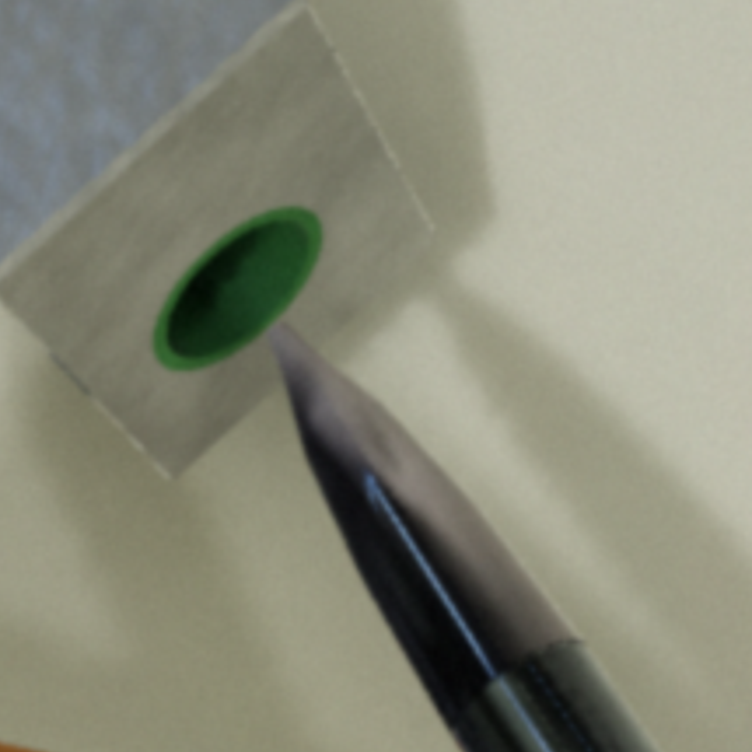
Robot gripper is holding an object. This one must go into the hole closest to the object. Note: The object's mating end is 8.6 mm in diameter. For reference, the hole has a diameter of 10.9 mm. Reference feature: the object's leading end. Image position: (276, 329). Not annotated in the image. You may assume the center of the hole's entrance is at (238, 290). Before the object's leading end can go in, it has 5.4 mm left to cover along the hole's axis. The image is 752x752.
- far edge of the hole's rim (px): (266, 319)
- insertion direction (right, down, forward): [-0.65, -0.68, 0.34]
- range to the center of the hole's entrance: 18.2 cm
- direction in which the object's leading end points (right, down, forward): [-0.54, -0.77, 0.34]
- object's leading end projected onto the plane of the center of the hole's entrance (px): (218, 268)
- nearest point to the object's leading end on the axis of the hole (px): (295, 349)

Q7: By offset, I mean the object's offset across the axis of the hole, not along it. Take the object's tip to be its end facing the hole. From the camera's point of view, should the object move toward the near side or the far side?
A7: Toward the far side.

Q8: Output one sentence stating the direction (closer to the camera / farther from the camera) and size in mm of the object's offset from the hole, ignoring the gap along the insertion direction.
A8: The object is 3.8 mm closer to the camera.

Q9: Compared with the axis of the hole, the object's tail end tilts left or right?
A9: left

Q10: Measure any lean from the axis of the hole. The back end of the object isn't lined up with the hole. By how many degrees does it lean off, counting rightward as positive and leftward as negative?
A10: -8°
